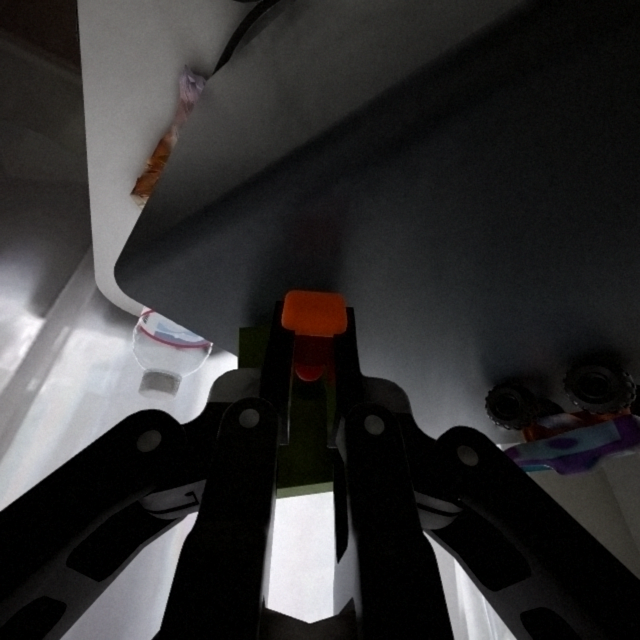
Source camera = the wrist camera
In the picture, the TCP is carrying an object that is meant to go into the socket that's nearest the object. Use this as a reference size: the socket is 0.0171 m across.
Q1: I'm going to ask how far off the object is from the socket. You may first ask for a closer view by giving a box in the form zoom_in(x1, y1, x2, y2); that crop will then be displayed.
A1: zoom_in(200, 290, 370, 460)
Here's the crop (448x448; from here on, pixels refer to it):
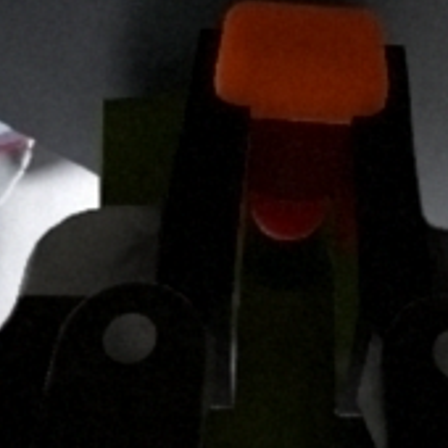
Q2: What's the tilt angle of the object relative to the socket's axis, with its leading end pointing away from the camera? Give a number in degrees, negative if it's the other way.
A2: -22
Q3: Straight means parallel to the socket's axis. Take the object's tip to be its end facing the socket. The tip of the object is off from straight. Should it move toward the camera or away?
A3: away
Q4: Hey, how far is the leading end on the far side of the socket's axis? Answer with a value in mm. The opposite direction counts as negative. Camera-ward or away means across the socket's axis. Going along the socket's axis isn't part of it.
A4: -2.9
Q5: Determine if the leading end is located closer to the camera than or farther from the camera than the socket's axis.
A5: closer
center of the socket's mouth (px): [287, 232]
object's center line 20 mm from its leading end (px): [297, 109]
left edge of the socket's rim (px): [228, 226]
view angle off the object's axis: 45°
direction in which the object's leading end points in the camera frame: [-0.09, 0.82, 0.57]
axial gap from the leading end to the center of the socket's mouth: 8.2 mm
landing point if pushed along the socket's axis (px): [283, 251]
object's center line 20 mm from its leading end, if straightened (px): [293, 159]
